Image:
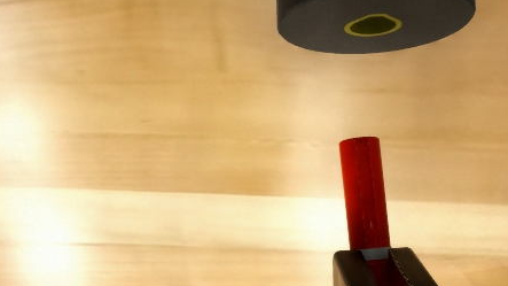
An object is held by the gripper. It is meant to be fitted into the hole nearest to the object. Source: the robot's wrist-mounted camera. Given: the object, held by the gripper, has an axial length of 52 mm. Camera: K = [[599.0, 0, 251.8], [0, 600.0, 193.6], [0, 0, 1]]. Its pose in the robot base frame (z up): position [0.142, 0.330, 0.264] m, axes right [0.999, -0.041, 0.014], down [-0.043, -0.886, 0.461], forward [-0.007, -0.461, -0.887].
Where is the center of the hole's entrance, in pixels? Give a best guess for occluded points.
(373, 25)

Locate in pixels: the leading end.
(359, 139)

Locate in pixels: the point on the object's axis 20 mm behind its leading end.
(366, 211)

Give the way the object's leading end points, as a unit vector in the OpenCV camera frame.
[-0.09, -0.99, 0.09]

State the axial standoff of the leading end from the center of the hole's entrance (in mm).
32 mm

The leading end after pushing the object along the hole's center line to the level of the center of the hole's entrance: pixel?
(355, 27)

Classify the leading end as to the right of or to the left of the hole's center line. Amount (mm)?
left, 5 mm

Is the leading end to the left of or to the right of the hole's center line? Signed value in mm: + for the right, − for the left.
-5

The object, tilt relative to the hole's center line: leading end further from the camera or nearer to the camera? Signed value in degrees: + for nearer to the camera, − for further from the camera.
-1

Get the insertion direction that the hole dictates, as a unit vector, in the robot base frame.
[0.02, 0.85, -0.52]

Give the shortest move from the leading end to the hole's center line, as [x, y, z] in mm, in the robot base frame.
[4.8, 0.5, 1.1]

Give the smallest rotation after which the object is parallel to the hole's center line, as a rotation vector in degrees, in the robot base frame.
[1, -2, -3]

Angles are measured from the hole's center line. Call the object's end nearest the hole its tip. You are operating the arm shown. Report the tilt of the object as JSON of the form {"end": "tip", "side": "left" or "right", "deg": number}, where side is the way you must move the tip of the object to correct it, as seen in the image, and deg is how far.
{"end": "tip", "side": "right", "deg": 4}

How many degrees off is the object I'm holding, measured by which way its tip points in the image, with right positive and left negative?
-4°
